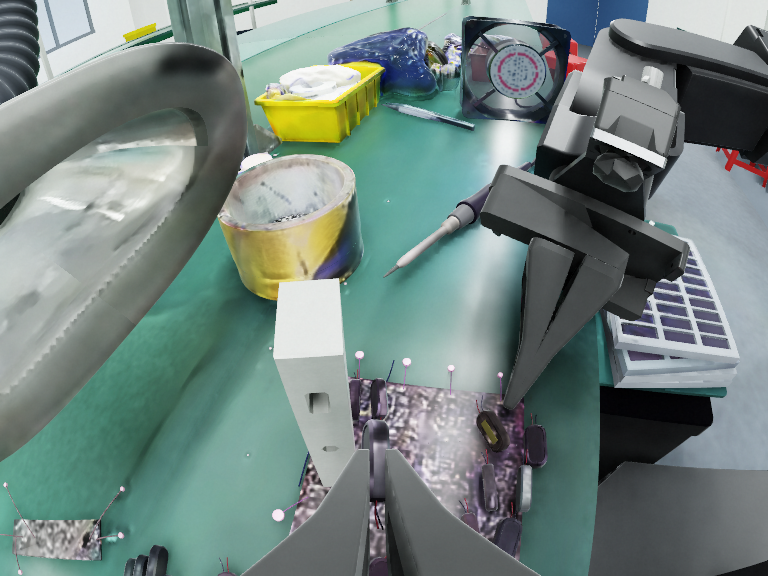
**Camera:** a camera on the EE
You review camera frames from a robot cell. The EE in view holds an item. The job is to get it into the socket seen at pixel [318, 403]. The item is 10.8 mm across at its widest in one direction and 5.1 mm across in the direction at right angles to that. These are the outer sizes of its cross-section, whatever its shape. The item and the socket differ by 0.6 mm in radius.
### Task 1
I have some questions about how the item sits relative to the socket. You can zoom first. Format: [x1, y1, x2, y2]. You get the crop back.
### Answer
[250, 356, 470, 576]
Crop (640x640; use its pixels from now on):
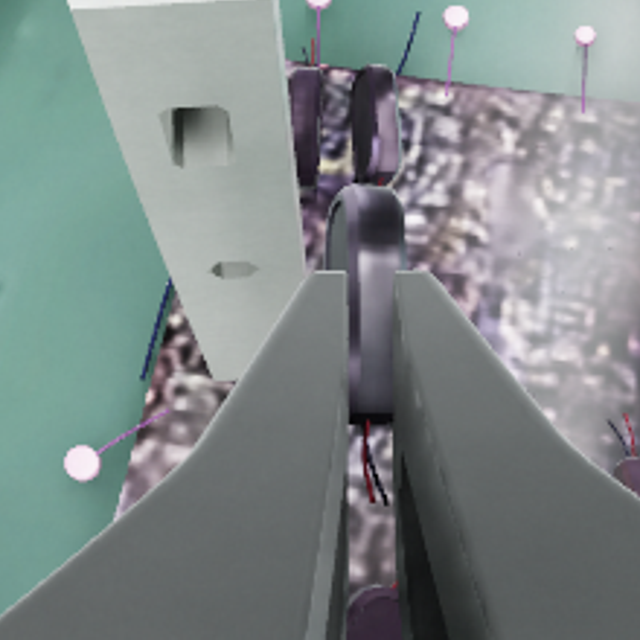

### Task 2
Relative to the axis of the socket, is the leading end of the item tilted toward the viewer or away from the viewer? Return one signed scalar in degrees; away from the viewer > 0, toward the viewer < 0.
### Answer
-5

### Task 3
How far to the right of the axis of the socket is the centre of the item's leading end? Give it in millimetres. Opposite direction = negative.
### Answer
14.6

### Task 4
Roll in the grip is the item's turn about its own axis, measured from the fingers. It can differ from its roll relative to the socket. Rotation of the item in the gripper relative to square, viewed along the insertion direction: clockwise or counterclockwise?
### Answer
Clockwise

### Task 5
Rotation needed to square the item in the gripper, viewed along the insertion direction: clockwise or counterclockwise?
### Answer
Counterclockwise

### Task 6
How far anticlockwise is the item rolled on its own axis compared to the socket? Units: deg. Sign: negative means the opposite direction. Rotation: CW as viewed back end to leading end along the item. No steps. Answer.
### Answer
-14

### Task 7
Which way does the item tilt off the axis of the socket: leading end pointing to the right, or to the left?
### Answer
right

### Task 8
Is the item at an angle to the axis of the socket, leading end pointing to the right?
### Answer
yes

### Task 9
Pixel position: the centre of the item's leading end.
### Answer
(362, 190)

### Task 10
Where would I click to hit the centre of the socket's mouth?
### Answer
(199, 138)

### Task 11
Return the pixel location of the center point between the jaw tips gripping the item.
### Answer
(369, 327)

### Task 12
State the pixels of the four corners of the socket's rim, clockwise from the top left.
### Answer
(156, 109), (226, 104), (238, 164), (174, 168)

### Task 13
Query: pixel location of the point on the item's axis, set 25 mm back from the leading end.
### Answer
(366, 464)

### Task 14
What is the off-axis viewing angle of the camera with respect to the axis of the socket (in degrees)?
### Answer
62 deg

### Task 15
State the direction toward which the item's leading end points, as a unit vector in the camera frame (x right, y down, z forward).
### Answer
[-0.02, -0.77, 0.63]

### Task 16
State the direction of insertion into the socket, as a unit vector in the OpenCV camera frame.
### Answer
[-0.12, -0.71, 0.70]

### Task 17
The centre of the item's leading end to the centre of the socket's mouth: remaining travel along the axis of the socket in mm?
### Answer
6.8 mm

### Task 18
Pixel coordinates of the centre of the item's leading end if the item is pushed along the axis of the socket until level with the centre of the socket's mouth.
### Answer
(355, 125)

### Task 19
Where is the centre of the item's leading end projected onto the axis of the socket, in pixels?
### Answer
(201, 203)
